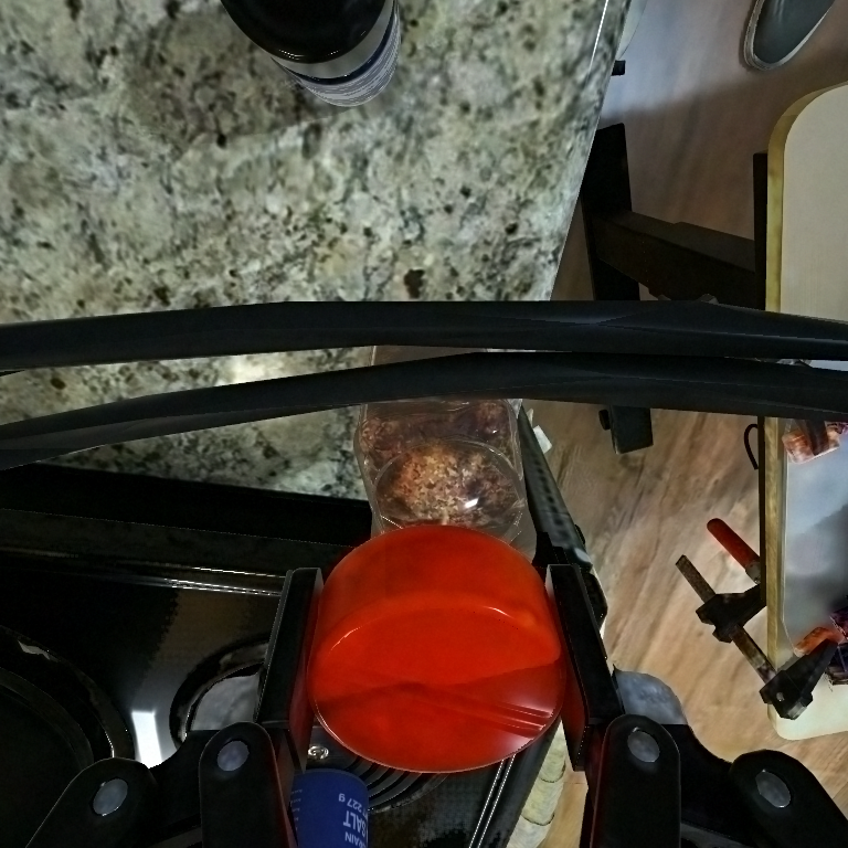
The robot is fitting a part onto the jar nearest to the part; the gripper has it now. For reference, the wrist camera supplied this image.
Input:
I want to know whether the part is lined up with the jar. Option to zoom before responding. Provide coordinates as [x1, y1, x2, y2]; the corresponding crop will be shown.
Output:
[240, 360, 610, 730]
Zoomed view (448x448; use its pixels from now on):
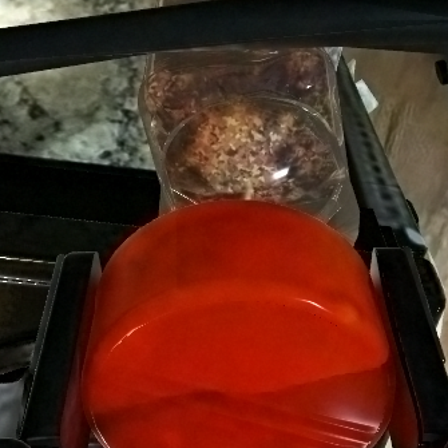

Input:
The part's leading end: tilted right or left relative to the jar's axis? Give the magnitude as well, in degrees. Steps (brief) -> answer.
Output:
Leading end at [235, 310]
20 mm back along its center line: [238, 398]
If it were straight, that would be at [240, 398]
The difference has a component of 1.9 px left
At about 5.66 px/mm, that's 1.9 / 5.66 = 0.3 mm
Its rear end leans asin(0.3 / 20) = 1° that way, so its leading end points right
Answer: 1° right

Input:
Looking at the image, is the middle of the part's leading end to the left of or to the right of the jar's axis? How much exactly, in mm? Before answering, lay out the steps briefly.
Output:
Leading end at [235, 310], jar at [258, 228]
Gap along the axis ≈ 31.0 mm
Pushed straight on, it lands at [230, 212]
Its miss has a component of 26.5 px left
Scale that way ≈ 4.03 px/mm
Offset = 26.5 / 4.03 = 6.6 mm
Answer: 6.6 mm left

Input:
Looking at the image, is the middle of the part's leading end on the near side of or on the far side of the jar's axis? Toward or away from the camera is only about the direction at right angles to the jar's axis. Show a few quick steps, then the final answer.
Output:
Leading end at [235, 310], jar at [258, 228]
Gap along the axis ≈ 31.0 mm
Pushed straight on, it lands at [230, 212]
Its miss has a component of 18.1 px to the near side
Scale that way ≈ 3.16 px/mm
Offset = 18.1 / 3.16 = 5.7 mm
Answer: near side

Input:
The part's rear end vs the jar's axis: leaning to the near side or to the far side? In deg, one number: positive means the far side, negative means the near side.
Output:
-1

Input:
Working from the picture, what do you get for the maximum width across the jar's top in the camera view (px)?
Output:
202

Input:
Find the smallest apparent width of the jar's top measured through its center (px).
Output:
158

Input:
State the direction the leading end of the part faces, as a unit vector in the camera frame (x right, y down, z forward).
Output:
[-0.01, -0.45, 0.89]

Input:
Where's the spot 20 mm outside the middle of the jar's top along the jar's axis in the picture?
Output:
[265, 288]
